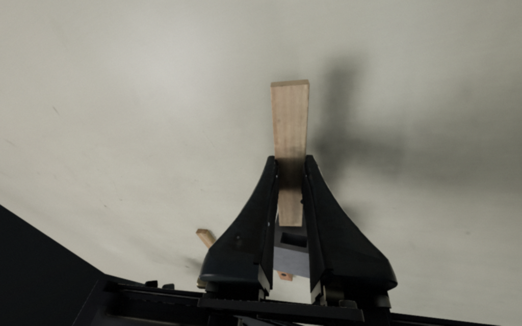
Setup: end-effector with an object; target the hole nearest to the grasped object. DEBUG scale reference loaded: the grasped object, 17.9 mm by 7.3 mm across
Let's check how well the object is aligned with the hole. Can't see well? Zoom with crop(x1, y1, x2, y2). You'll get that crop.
crop(230, 180, 340, 290)
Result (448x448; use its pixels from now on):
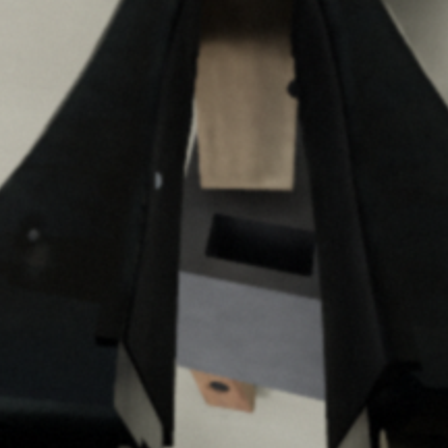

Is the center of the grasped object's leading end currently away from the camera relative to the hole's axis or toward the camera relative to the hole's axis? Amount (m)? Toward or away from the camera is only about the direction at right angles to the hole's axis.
0.012 m away

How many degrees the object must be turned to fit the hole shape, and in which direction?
11° clockwise

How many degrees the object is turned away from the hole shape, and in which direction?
11° counterclockwise

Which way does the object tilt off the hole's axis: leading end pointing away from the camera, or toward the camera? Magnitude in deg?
0 degrees

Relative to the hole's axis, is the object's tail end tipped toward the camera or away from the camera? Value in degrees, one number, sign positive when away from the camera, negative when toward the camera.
0
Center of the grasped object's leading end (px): [246, 174]
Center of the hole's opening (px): [260, 243]
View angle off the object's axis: 35 degrees
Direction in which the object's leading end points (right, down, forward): [0.10, 0.79, 0.60]
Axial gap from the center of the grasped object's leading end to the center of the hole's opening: 0.005 m
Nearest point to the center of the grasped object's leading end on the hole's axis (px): [260, 229]
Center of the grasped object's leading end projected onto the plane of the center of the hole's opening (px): [247, 188]
